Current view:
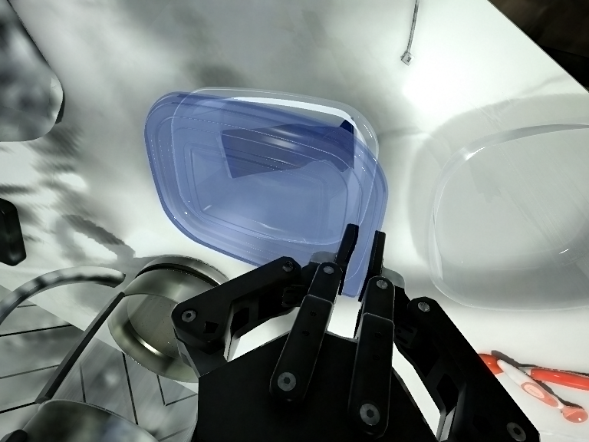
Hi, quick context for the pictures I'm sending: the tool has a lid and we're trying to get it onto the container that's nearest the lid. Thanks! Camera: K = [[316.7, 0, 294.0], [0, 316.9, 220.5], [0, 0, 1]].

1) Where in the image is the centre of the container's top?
(268, 175)
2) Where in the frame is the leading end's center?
(254, 197)
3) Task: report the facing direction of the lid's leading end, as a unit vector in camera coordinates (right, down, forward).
[0.38, -0.57, 0.73]
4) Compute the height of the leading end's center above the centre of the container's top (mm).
38.4 mm
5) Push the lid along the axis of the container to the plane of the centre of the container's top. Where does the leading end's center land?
(269, 175)
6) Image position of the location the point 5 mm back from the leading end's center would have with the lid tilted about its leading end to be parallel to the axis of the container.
(252, 201)
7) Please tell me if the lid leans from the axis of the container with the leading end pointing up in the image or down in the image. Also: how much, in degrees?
up, 7°
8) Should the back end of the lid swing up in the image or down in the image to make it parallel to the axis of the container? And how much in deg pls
up, 7°
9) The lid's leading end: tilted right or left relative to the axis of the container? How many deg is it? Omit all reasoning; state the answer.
right, 12°
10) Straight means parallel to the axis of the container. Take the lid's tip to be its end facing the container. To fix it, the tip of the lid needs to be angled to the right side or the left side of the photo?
It needs to be angled to the left side.
